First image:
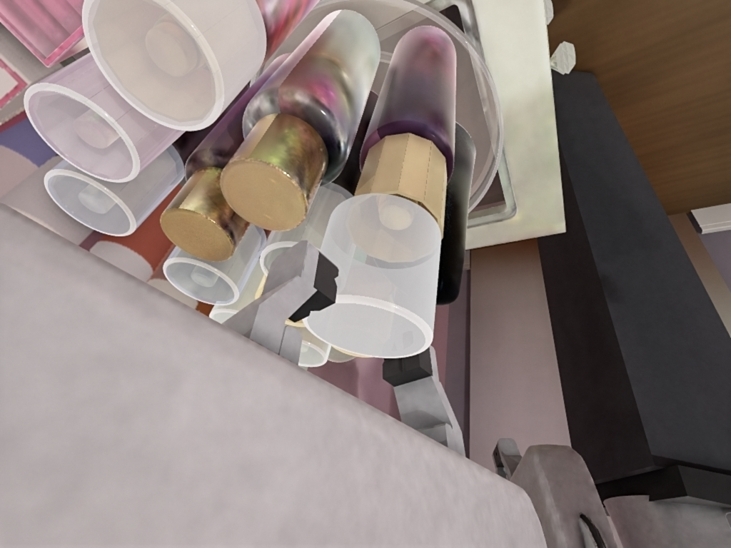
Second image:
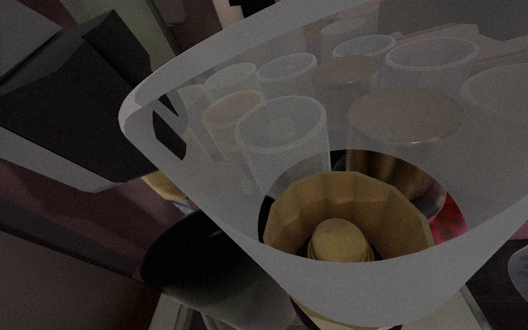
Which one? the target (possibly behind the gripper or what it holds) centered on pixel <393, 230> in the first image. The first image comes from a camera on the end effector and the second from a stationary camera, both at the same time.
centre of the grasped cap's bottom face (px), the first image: (383, 235)
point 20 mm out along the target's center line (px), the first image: (386, 265)
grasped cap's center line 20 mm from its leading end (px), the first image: (376, 273)
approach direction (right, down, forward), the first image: [0.18, -0.77, 0.61]
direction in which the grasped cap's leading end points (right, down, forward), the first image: [0.18, -0.82, 0.54]
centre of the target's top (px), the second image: (338, 228)
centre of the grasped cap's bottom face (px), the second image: (341, 210)
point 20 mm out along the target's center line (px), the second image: (337, 184)
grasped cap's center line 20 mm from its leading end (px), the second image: (332, 158)
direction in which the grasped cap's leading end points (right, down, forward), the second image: [0.35, 0.69, 0.64]
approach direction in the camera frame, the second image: [0.27, 0.68, 0.68]
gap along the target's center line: 3.8 mm
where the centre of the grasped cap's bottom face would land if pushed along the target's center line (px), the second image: (341, 217)
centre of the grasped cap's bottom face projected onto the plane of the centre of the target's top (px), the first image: (385, 229)

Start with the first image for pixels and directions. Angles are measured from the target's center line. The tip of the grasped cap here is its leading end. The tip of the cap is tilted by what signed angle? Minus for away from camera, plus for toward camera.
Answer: +5.1°

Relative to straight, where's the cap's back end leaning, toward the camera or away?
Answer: It's leaning away from the camera.

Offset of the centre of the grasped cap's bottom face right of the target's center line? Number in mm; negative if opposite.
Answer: -3.6

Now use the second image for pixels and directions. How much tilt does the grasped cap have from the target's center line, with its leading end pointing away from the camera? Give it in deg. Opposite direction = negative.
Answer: -1.2

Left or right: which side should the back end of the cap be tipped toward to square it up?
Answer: Right

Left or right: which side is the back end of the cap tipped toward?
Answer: Left
